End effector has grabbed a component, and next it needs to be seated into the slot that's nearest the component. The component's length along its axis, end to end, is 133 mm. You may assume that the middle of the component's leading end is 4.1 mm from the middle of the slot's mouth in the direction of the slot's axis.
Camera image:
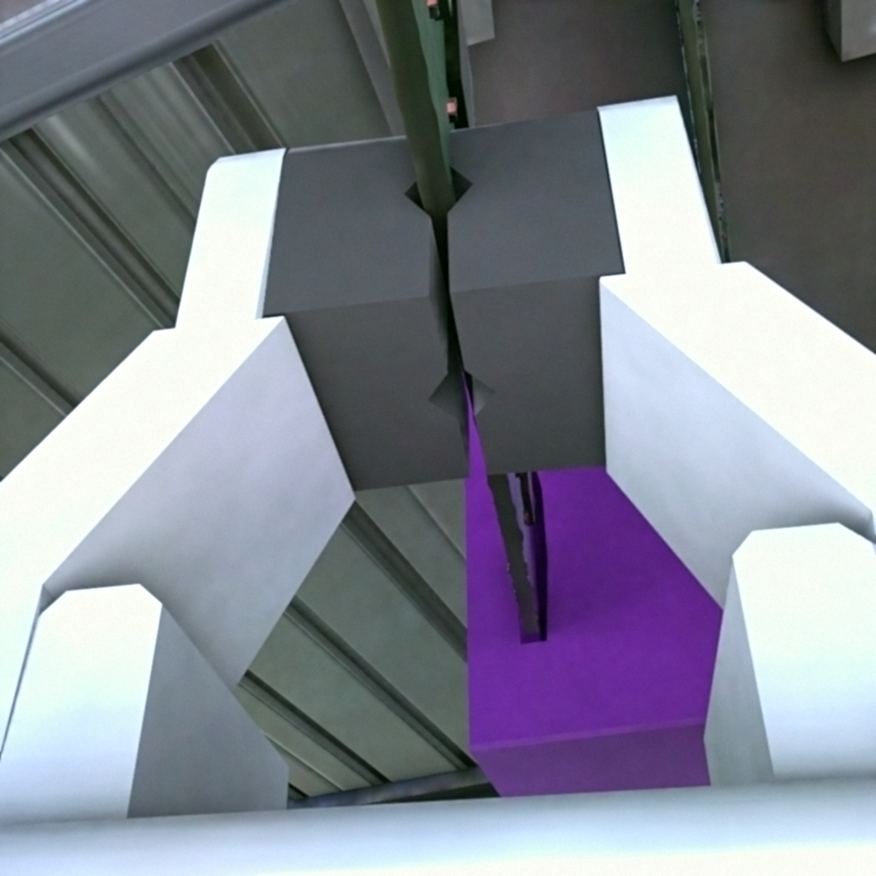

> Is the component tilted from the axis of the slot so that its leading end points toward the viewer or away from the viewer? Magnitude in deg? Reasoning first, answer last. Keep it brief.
If it were straight, the component would be seen about 37° from end-on
It's seen about 25° from end-on
Its back end leans 37 - 25 = 12° toward the viewer, so its leading end points away from the viewer
So: 12° away

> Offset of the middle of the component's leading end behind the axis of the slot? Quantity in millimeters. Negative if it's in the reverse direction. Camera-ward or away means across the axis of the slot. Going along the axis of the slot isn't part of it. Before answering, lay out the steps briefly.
Leading end at (523, 520), slot at (529, 534)
Gap along the axis ≈ 4.1 mm
Pushed straight in, it lands at (530, 536)
Its miss has a component of 2.4 px toward the viewer
Scale that way ≈ 6.08 px/mm
Offset = 2.4 / 6.08 = 0.4 mm
So: -0.4

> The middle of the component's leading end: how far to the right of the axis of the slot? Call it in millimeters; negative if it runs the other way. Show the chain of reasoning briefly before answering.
Leading end at (523, 520), slot at (529, 534)
Gap along the axis ≈ 4.1 mm
Pushed straight in, it lands at (530, 536)
Its miss has a component of 0.4 px to the right
Scale that way ≈ 7.45 px/mm
Offset = 0.4 / 7.45 = 0.1 mm
So: 0.1

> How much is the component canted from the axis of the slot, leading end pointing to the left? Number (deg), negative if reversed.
5

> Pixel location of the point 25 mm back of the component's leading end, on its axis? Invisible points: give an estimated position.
(505, 425)

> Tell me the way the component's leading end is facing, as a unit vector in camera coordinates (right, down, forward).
[0.15, 0.49, 0.86]
